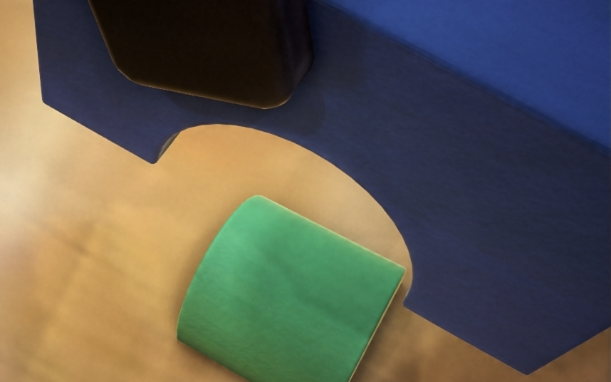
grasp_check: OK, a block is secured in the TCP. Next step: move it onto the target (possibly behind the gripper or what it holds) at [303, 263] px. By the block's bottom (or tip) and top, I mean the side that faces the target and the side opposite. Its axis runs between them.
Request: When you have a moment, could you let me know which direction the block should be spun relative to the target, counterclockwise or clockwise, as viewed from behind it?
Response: Clockwise
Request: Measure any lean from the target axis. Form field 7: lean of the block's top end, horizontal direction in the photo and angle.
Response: Right, 8.6°
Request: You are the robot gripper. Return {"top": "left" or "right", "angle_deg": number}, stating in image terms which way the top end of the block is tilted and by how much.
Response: {"top": "right", "angle_deg": 8.6}
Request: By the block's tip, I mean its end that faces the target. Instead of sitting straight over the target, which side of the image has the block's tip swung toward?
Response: Left
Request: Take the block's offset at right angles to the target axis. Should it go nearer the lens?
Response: No
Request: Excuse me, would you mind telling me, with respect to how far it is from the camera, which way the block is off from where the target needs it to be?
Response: Too near the camera
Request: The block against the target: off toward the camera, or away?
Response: toward the camera
